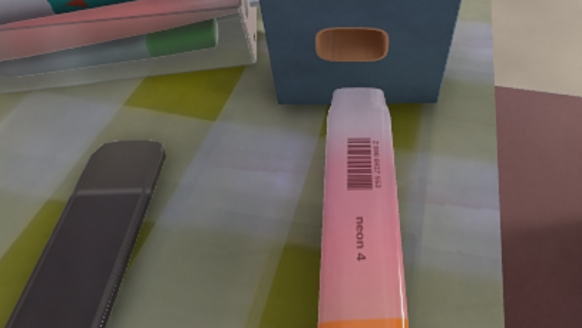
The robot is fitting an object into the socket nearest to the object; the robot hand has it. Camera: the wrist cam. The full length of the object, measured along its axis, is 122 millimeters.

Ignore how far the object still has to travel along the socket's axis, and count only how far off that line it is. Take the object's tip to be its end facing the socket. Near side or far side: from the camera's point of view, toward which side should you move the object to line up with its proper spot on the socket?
Near side
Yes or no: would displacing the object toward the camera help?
Yes
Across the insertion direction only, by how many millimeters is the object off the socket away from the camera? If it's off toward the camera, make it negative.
+2.8 mm
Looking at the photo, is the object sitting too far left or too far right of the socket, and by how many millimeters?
Too far right, 2.1 mm
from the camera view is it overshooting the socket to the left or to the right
to the right
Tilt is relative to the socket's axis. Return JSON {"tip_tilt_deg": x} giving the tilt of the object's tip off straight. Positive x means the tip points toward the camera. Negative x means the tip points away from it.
{"tip_tilt_deg": 3}
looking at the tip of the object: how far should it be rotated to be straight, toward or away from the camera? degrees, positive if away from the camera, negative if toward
+3°
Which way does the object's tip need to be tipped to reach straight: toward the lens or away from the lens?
Away from the lens, by 3°.
